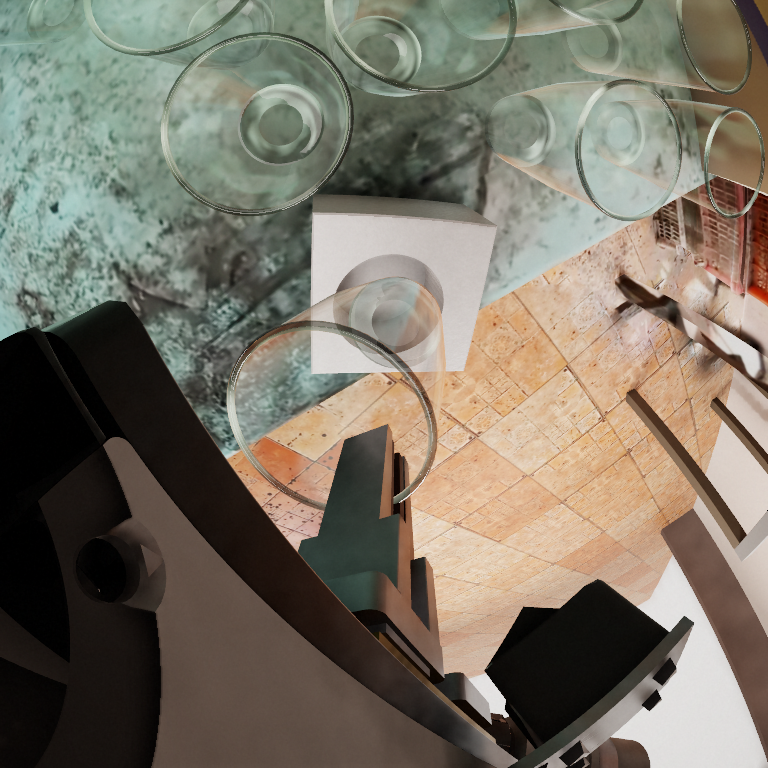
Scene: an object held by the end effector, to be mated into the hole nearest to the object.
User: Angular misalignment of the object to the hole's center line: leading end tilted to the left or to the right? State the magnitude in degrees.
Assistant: 16.0° right

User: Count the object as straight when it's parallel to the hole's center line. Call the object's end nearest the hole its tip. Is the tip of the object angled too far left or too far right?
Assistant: Too far right

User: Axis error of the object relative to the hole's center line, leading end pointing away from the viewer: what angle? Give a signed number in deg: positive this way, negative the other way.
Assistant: 19.8

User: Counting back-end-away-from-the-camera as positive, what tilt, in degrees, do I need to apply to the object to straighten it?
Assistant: 19.8 degrees

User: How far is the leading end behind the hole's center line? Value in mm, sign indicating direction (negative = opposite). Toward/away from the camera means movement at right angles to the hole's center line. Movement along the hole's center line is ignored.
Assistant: 2.7

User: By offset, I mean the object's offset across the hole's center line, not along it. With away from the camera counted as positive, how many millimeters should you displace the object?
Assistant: -2.7 mm

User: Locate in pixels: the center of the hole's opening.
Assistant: [389, 307]

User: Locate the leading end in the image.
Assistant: [397, 320]

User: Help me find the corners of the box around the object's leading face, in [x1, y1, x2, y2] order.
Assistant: [354, 276, 442, 361]

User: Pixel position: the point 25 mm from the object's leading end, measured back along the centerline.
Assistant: [387, 335]

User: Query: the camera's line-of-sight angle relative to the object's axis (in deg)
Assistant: 19.1

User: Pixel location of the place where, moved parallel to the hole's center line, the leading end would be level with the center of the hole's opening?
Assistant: [393, 310]
